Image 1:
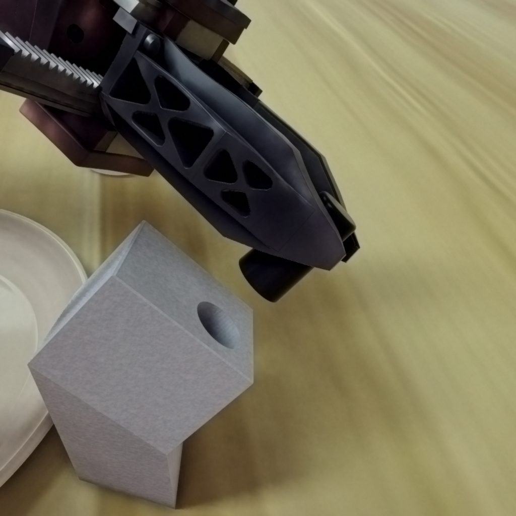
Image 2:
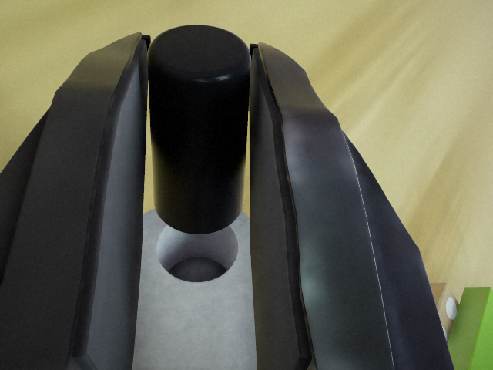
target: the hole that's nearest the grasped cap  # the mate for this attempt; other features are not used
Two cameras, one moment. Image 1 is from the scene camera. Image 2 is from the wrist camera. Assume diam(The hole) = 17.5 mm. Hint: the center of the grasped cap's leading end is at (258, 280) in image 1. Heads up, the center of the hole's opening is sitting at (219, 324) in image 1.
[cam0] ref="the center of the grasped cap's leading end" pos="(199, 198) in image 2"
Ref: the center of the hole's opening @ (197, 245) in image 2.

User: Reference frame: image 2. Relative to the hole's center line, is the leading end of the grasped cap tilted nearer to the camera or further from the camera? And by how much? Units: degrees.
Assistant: Nearer, 1°
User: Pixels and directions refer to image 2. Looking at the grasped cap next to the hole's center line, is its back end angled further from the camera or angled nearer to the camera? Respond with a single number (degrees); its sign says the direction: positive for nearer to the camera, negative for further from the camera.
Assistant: -1
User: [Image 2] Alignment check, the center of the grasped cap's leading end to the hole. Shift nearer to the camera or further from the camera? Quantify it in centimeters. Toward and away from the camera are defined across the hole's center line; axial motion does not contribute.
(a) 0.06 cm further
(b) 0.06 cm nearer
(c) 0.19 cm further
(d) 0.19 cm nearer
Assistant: c
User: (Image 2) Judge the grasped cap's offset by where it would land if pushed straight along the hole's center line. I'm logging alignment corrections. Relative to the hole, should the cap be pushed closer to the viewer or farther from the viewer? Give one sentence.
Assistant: It should be pushed farther from the viewer.
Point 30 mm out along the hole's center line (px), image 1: (292, 258)
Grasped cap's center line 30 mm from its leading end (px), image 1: (339, 210)
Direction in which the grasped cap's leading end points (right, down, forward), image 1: [-0.71, 0.63, 0.30]
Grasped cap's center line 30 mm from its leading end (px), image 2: (199, 51)
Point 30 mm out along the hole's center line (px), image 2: (197, 144)
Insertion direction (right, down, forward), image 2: [-0.08, 0.66, 0.75]
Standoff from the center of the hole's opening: 1.83 cm
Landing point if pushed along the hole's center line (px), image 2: (199, 253)
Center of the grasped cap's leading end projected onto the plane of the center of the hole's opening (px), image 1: (215, 319)
